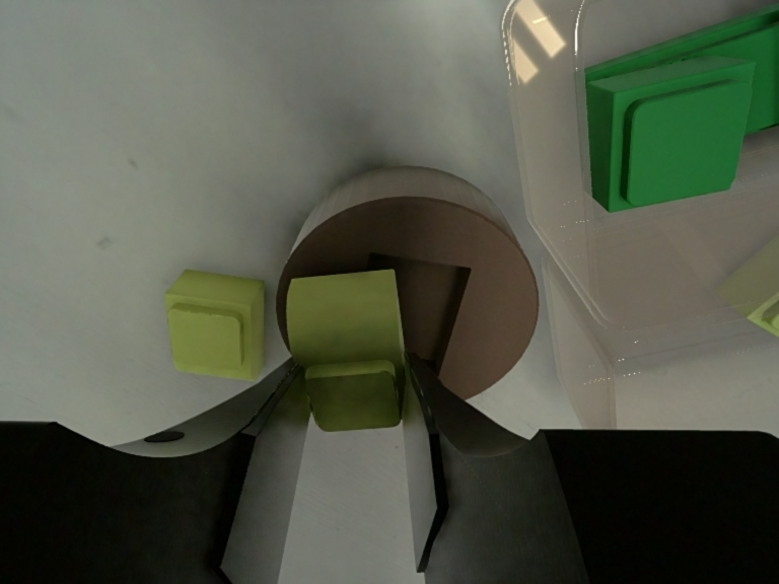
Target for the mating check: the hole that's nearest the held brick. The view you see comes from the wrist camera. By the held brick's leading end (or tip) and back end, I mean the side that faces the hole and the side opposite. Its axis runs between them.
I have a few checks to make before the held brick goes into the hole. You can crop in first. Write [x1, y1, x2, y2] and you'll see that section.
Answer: [140, 60, 530, 450]
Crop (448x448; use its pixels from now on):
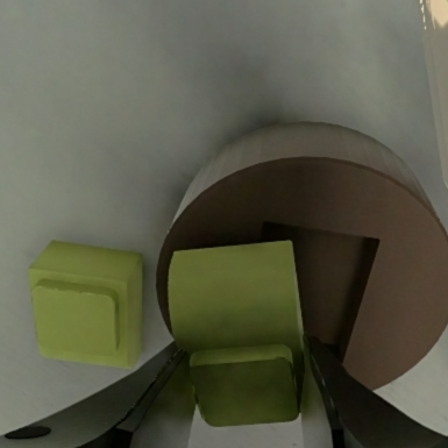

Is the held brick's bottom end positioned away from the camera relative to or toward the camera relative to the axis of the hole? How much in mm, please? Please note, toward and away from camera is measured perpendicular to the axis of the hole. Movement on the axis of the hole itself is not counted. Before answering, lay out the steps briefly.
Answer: Leading end at [246, 312], hole at [305, 301]
Gap along the axis ≈ 3.7 mm
Pushed straight in, it lands at [247, 304]
Its miss has a component of 6.6 px away from the camera
Scale that way ≈ 2.69 px/mm
Offset = 6.6 / 2.69 = 2.5 mm
So: away, 2.5 mm

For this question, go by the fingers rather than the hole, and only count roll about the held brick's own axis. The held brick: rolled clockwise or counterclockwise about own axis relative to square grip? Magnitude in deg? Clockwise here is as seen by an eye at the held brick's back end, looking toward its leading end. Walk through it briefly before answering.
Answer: Across its leading end, its midline runs from [193, 316] to [300, 307]
Square in the fingers, that would run from [192, 311] to [300, 313]
So it's rolled about 8° counterclockwise
So: counterclockwise, 8°

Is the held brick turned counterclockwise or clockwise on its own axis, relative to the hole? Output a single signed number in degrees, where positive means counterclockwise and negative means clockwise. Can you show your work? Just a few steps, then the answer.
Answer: Across its leading end, its midline runs from [193, 316] to [300, 307]
Matched to the hole, that would run from [192, 305] to [299, 318]
So it's rolled about 16° counterclockwise
So: +16

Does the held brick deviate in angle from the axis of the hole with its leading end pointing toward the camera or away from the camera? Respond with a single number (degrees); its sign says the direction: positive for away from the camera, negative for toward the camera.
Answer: -4

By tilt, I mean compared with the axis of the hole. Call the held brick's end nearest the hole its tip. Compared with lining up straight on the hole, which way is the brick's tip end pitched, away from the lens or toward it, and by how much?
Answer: Toward the lens, 4°

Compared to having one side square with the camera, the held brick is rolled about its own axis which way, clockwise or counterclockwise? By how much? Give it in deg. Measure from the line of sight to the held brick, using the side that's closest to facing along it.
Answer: counterclockwise, 13°

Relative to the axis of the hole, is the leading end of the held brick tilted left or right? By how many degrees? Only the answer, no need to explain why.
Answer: left, 1°

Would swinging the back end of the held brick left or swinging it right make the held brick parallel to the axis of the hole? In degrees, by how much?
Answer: left, 1°
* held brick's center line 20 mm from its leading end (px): [242, 363]
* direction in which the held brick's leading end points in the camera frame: [0.00, -0.60, 0.80]
